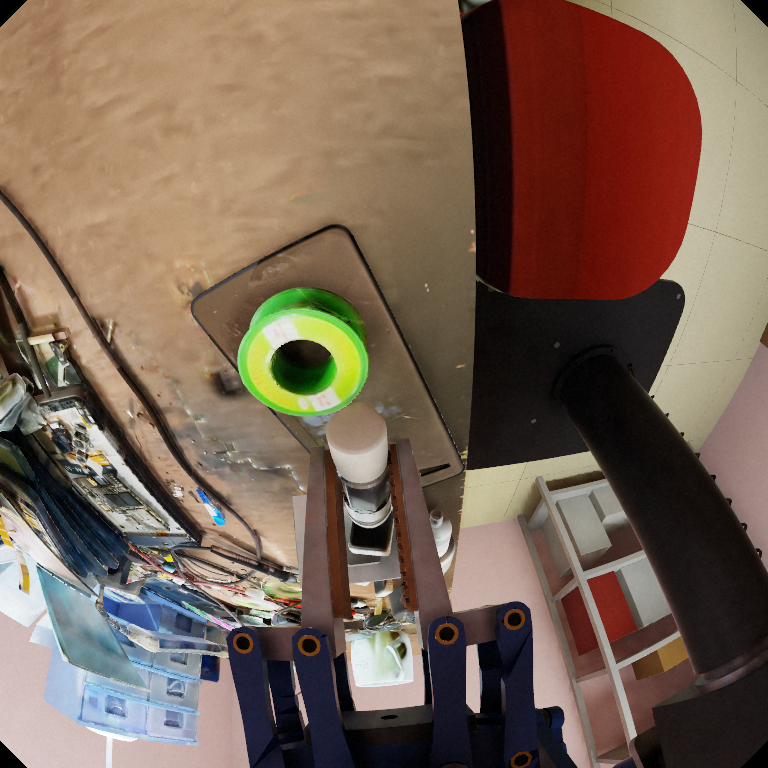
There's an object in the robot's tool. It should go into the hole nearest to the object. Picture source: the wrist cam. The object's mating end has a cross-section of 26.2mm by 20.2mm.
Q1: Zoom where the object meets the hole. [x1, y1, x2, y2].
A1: [220, 390, 480, 650]
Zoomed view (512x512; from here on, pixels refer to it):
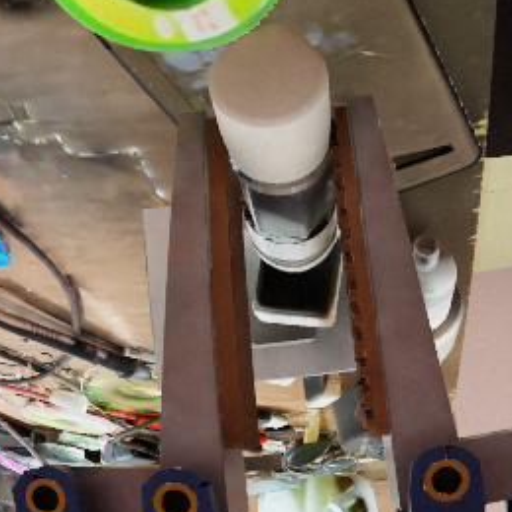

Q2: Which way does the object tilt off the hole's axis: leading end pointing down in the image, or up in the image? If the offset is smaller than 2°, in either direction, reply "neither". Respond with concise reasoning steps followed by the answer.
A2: Leading end at [303, 276]
50 mm back along its center line: [284, 174]
If it were straight, that would be at [286, 258]
The difference has a component of 85.8 px up in the image
At about 5.79 px/mm, that's 85.8 / 5.79 = 14.8 mm
Its rear end leans asin(14.8 / 50) = 17° that way, so its leading end points down in the image
Answer: down

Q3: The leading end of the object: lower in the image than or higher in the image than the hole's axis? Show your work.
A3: Leading end at [303, 276], hole at [266, 286]
Gap along the axis ≈ 6.9 mm
Pushed straight in, it lands at [304, 277]
Its miss has a component of 9.6 px up in the image
Scale that way ≈ 4.03 px/mm
Offset = 9.6 / 4.03 = 2.4 mm
Answer: higher

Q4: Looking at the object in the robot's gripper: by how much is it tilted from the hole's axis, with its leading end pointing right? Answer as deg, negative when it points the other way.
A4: +1

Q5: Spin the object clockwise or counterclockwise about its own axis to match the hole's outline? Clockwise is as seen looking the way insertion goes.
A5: counterclockwise

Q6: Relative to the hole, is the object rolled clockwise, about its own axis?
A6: yes

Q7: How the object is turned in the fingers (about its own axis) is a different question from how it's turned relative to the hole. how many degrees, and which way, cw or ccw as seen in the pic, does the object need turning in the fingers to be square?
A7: 13° ccw

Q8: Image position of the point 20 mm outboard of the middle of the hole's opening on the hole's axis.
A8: [256, 282]
